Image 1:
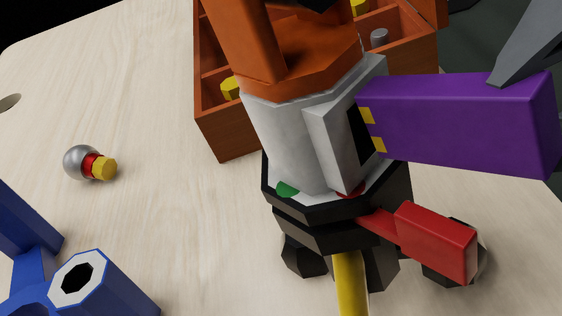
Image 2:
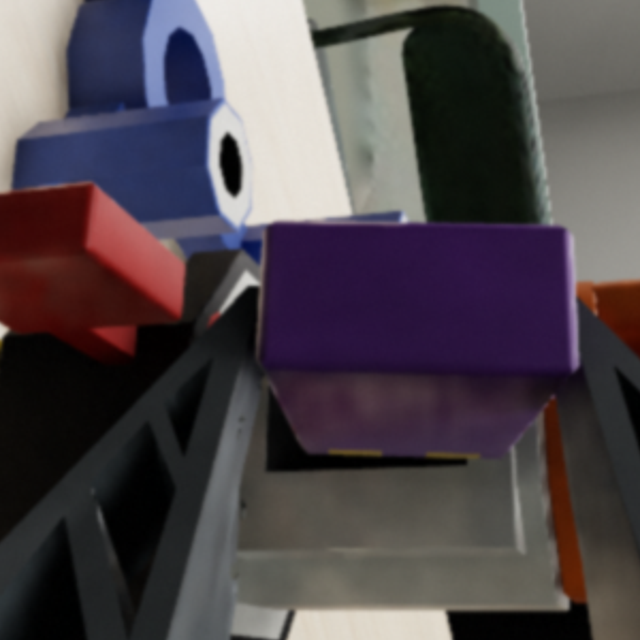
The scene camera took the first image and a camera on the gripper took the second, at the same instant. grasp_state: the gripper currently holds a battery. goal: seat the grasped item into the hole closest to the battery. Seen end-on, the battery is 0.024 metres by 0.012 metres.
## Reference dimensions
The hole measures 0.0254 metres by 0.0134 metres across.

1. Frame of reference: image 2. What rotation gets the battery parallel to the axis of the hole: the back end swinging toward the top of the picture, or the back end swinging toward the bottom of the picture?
up
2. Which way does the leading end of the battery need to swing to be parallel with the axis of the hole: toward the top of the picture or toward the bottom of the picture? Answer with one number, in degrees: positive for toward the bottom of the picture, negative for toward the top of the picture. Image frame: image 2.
3
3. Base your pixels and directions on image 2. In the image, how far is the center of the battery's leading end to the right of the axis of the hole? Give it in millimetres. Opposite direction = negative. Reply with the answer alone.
6.1
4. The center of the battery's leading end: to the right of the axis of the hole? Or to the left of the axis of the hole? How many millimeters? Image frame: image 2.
right, 6.1 mm
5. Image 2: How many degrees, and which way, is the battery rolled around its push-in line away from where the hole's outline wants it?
2° clockwise.
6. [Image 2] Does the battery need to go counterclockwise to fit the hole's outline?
Yes
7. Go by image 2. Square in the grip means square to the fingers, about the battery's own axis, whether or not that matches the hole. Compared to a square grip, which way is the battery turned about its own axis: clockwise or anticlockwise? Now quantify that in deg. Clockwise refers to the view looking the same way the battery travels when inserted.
0°
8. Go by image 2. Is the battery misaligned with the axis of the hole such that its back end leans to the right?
yes
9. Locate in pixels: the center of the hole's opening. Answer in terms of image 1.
(366,128)
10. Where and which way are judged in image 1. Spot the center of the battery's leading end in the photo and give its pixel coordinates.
(375,117)
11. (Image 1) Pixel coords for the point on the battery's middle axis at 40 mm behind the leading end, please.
(509,125)
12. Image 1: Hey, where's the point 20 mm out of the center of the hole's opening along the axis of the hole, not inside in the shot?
(420,147)
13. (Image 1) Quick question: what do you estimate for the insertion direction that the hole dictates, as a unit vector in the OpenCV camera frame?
[-0.68, -0.32, 0.66]
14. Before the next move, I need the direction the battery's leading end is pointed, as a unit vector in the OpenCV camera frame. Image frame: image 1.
[-0.63, -0.12, 0.76]
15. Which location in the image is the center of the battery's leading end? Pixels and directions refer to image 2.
(404,405)
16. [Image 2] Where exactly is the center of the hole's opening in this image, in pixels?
(363,414)
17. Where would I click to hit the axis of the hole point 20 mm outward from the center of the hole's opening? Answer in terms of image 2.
(318,374)
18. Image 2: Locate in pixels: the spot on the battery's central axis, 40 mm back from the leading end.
(413,322)
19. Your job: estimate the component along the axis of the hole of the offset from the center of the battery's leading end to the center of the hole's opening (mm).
4.8 mm
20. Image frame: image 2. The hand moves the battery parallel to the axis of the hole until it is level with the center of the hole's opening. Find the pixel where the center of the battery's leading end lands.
(412,414)
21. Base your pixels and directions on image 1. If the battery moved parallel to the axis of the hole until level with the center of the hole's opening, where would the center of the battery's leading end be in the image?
(363,114)
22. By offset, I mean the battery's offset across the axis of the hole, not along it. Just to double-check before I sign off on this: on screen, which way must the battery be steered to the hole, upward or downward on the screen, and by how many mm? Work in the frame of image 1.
Downward, 4.2 mm
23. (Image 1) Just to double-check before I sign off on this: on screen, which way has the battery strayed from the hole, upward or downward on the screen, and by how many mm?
Upward, 4.2 mm
